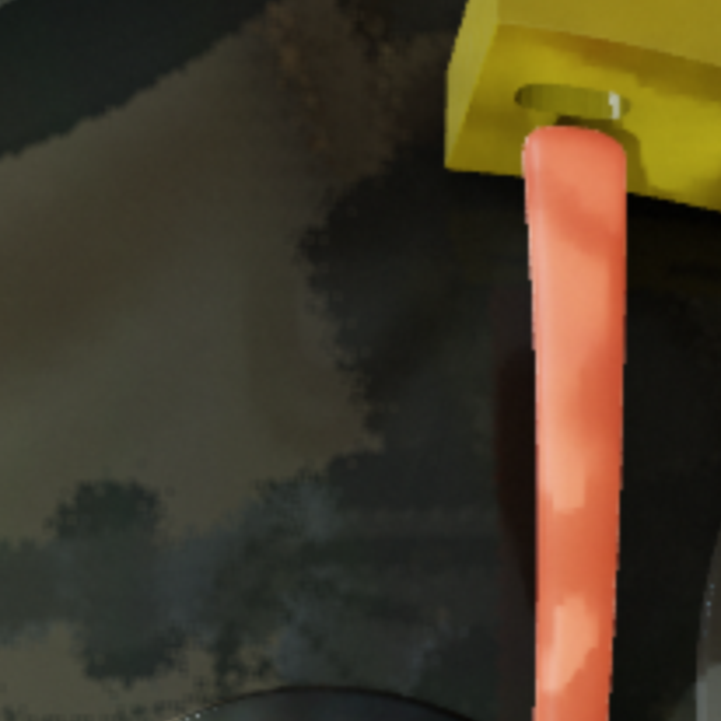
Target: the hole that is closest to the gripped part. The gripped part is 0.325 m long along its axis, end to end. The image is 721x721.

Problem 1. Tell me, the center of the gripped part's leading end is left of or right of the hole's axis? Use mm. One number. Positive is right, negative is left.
0

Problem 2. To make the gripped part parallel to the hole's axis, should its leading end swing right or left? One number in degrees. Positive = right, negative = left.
1

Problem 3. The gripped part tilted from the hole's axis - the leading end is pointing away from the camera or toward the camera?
Toward

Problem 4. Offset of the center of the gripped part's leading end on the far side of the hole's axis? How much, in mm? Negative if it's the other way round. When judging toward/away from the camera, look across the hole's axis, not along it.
-2

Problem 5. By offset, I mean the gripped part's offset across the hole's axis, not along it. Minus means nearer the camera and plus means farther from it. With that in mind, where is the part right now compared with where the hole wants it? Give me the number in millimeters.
-2 mm
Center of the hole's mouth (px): (573, 101)
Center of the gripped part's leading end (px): (573, 131)
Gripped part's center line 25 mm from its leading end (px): (577, 241)
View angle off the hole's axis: 58°
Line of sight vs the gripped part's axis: 63°
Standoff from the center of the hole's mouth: 9 mm
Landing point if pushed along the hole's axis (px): (572, 95)
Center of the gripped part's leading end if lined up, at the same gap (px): (574, 137)
